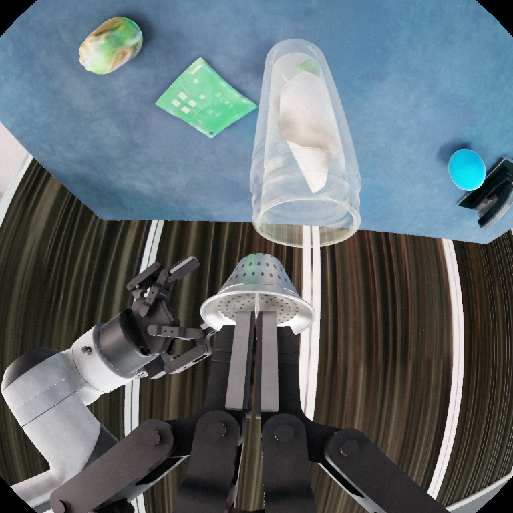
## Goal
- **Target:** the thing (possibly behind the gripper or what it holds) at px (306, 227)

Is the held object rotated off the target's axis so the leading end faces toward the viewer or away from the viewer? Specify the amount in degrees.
Away, 19°
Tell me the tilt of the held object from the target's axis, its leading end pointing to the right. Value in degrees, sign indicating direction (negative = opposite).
-3
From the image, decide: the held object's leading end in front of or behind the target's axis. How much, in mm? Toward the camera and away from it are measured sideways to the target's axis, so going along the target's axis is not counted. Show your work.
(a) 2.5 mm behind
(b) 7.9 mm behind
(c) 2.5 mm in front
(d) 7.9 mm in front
Leading end at [260, 267], target at [306, 227]
Gap along the axis ≈ 22.7 mm
Pushed straight in, it lands at [263, 223]
Its miss has a component of 2.3 px toward the viewer
Scale that way ≈ 0.93 px/mm
Offset = 2.3 / 0.93 = 2.5 mm
Answer: c
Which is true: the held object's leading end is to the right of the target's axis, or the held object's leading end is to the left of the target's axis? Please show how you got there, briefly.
Leading end at [260, 267], target at [306, 227]
Gap along the axis ≈ 22.7 mm
Pushed straight in, it lands at [263, 223]
Its miss has a component of 43.3 px to the left
Scale that way ≈ 1.98 px/mm
Offset = 43.3 / 1.98 = 21.9 mm
Answer: Left
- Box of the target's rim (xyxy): [258, 200, 354, 246]
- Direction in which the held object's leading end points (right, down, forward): [0.05, -0.77, 0.64]
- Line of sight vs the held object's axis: 53°
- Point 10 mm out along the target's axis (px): [306, 245]
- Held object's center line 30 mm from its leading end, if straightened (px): [255, 332]
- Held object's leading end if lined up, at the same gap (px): [306, 270]
